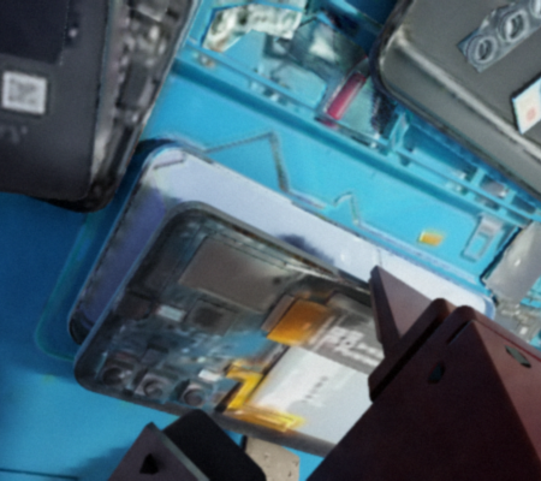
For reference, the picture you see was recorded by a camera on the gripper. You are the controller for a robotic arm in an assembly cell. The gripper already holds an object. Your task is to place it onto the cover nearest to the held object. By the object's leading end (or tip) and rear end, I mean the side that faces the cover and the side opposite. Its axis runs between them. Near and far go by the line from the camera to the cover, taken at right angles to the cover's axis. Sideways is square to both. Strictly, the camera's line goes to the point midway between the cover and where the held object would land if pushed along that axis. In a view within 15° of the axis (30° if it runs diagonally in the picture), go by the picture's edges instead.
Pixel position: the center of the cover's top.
[313, 320]
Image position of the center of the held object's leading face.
[329, 366]
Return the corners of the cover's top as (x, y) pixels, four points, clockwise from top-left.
[160, 133], [504, 304], [412, 441], [54, 342]
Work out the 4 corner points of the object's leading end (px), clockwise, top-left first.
[179, 187], [536, 363], [420, 475], [64, 370]
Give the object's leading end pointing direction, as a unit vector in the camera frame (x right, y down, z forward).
[-0.22, -0.52, 0.82]
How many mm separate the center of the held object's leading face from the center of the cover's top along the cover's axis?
19.3 mm
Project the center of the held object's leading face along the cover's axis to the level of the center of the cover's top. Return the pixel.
[310, 338]
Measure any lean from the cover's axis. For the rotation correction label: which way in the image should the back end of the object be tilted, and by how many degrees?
Right, 11°
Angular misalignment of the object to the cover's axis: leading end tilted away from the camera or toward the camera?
toward
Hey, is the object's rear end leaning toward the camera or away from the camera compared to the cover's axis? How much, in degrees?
4 deg away
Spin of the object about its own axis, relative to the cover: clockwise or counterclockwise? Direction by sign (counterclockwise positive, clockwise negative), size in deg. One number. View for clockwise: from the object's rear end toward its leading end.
-1
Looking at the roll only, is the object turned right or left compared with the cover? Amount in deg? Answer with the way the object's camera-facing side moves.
1 deg right
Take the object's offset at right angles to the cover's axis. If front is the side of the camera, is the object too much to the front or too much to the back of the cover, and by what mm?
Too much to the back, 6.2 mm.
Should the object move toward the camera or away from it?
toward
